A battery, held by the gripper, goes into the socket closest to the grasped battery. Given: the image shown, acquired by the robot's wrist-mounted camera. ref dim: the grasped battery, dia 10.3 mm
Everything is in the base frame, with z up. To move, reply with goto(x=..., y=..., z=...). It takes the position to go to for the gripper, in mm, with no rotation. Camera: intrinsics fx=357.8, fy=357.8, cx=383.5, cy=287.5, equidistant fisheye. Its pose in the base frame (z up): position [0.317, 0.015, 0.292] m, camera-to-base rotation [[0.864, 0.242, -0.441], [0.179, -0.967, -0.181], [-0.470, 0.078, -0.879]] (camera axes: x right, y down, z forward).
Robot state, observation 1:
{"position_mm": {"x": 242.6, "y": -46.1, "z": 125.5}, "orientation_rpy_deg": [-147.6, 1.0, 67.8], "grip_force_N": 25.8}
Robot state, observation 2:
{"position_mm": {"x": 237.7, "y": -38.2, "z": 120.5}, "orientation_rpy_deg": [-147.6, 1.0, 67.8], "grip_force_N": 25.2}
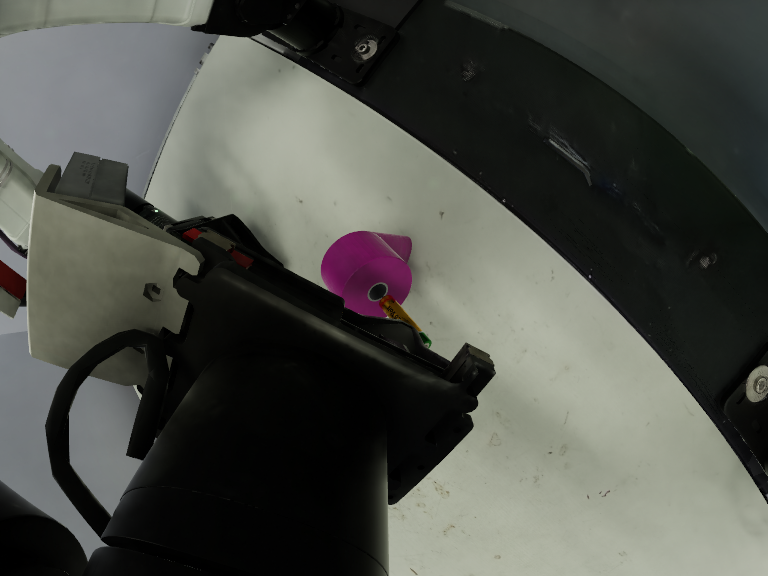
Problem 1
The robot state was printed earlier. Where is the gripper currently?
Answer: {"x": 237.7, "y": -38.2, "z": 120.5}

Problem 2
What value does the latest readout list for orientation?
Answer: [-147.6, 1.0, 67.8]

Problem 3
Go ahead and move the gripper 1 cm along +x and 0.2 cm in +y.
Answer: goto(x=247.7, y=-36.2, z=120.5)

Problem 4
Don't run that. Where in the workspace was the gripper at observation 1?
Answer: {"x": 242.6, "y": -46.1, "z": 125.5}
